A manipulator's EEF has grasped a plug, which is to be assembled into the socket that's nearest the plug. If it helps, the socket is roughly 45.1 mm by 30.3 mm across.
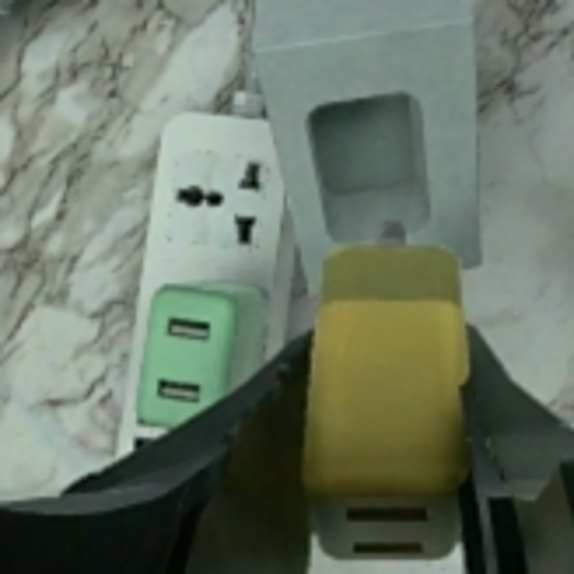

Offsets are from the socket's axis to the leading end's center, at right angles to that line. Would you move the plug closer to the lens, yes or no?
No

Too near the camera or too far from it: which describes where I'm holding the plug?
Too near the camera.

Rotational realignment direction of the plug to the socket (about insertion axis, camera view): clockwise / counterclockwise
counterclockwise

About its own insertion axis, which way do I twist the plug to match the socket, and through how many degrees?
Counterclockwise, through 5.6 degrees.

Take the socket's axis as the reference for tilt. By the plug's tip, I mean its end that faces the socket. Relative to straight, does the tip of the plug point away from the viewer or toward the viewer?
toward

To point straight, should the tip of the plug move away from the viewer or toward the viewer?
away

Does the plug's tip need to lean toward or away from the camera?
It needs to lean away from the camera.

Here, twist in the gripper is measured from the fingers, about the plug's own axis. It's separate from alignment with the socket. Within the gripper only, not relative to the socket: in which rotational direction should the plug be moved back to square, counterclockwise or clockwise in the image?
Counterclockwise

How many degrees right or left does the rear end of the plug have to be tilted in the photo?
10.3° right.
